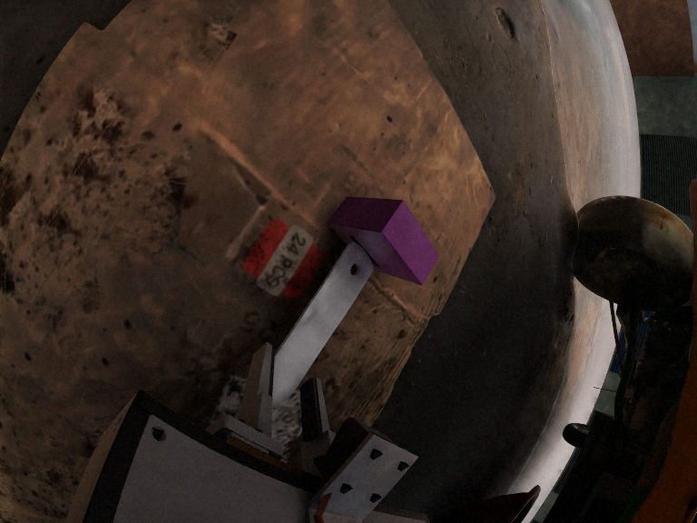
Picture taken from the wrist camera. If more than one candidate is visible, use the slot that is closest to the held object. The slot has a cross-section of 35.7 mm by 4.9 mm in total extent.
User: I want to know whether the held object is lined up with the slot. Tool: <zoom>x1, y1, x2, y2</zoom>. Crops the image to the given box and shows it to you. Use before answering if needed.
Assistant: <zoom>220, 190, 470, 440</zoom>
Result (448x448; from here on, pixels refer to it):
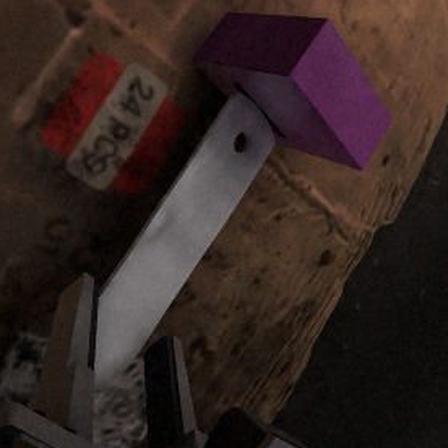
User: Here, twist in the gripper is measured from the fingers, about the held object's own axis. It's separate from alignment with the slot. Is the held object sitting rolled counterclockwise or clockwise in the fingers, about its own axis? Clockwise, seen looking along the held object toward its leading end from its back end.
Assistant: clockwise
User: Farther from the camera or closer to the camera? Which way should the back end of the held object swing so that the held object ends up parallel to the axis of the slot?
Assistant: farther
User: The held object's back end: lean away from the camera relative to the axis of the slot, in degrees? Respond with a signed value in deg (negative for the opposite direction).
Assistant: -5
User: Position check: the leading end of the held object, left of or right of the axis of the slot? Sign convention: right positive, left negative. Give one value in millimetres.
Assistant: 0.3
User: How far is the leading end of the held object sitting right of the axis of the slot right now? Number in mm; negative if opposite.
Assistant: 0.3
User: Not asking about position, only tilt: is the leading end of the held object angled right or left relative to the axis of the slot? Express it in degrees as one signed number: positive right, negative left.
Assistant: -1
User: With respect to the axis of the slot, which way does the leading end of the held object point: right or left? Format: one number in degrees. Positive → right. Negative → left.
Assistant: -1
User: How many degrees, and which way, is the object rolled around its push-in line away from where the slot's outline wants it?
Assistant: 5° clockwise.
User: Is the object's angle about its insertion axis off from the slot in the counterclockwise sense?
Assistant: No.
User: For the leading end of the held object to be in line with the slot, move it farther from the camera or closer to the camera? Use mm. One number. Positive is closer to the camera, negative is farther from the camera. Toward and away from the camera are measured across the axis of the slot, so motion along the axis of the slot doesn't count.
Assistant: -2.4
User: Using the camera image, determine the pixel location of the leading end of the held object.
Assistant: [260, 112]
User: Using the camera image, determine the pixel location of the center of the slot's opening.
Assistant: [260, 111]
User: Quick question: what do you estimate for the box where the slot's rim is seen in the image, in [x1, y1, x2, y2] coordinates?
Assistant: [231, 81, 287, 138]
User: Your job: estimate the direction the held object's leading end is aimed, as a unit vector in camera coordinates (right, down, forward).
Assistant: [0.53, -0.78, 0.33]
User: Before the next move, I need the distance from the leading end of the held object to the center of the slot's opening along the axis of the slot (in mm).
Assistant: 1.0 mm
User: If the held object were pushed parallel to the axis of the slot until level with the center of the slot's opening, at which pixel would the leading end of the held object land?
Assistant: [262, 110]
